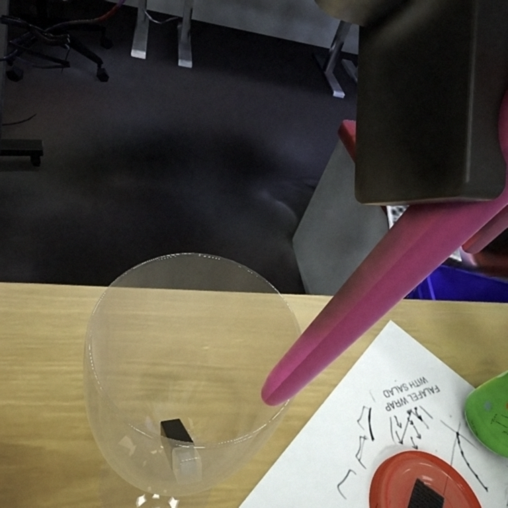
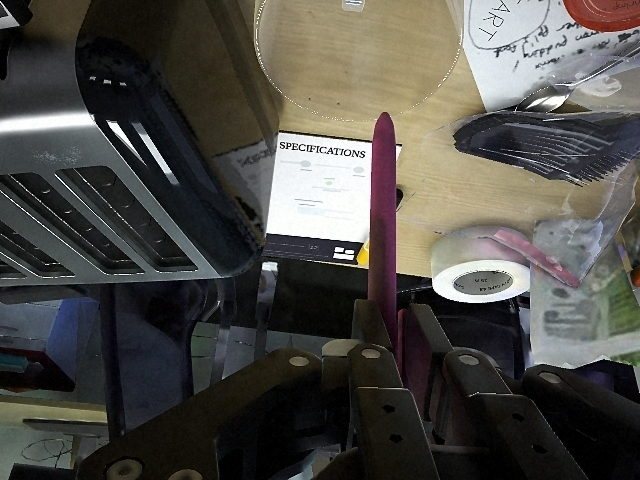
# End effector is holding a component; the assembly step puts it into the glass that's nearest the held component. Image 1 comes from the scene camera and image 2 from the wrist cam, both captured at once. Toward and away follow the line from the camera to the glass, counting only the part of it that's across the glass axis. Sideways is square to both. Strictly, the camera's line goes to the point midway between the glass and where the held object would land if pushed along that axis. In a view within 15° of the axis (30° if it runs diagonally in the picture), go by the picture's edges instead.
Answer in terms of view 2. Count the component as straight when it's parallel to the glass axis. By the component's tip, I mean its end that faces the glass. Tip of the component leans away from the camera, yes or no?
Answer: No
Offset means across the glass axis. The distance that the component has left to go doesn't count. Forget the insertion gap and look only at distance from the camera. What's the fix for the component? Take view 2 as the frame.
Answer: Move it toward the camera.
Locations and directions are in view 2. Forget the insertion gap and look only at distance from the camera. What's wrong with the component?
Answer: Too far from the camera.
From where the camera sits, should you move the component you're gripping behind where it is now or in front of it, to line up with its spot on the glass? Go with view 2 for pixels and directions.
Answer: In front
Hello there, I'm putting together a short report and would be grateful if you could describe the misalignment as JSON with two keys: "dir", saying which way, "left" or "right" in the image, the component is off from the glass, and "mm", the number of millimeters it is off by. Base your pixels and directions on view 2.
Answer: {"dir": "right", "mm": 11.4}
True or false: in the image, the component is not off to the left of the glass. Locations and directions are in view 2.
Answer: True
